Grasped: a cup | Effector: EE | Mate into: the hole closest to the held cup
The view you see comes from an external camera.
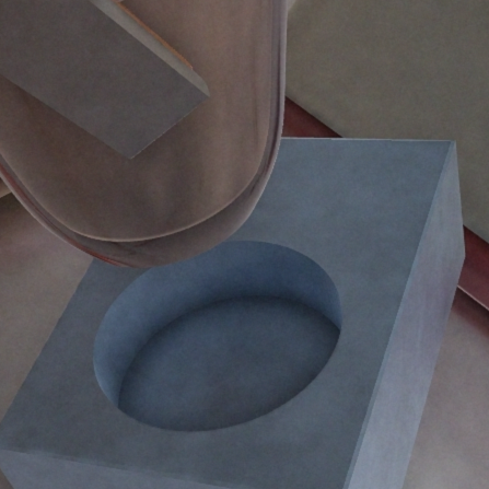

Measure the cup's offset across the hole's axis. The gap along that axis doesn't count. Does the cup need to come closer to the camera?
Yes.

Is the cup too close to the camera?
No.

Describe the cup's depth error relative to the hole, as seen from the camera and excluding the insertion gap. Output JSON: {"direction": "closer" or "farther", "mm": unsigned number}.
{"direction": "farther", "mm": 5.2}

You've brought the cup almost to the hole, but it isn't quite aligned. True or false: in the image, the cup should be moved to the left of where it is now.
False
